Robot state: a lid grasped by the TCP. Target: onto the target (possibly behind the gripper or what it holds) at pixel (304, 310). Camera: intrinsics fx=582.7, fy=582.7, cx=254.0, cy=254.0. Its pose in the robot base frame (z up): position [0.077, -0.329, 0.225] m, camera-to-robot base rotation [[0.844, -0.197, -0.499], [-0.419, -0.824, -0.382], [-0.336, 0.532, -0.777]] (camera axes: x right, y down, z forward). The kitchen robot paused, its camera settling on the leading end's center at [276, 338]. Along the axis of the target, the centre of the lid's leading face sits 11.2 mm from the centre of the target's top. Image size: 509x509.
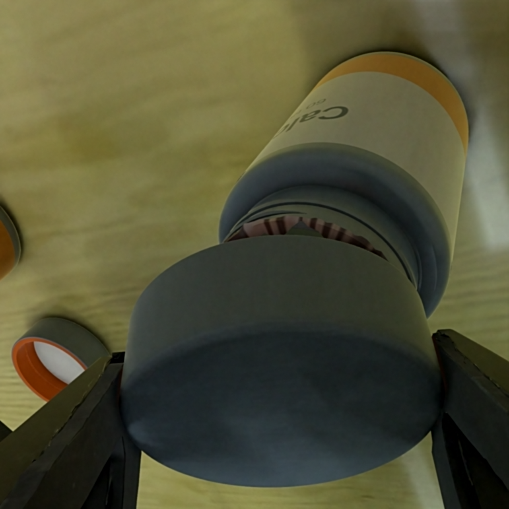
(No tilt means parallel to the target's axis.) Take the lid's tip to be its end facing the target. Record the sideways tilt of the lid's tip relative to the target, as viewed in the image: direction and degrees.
Left, 23°
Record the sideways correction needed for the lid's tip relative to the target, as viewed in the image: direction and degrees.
Right, 23°
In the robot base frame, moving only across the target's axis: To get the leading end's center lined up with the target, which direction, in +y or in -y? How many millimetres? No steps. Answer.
-y, 2.7 mm
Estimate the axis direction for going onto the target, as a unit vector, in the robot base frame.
[0.00, 0.00, -1.00]
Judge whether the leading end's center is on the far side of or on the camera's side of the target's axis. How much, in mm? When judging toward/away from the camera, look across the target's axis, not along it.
camera's side, 1.4 mm
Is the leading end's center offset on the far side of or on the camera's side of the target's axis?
camera's side
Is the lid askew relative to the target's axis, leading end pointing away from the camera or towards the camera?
towards
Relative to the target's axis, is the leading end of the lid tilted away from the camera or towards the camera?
towards
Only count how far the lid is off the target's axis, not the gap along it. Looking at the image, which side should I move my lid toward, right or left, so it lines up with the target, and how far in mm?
Right, 2.5 mm
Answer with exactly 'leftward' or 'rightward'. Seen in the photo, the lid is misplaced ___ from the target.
leftward
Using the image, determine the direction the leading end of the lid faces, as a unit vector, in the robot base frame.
[-0.23, 0.33, -0.92]
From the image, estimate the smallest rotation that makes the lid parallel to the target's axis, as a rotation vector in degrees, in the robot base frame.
[-20, -13, 0]
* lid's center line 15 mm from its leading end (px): [281, 416]
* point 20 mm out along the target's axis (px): [271, 385]
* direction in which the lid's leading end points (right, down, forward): [-0.02, -0.71, 0.70]
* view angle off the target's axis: 42°
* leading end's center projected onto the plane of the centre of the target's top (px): [294, 300]
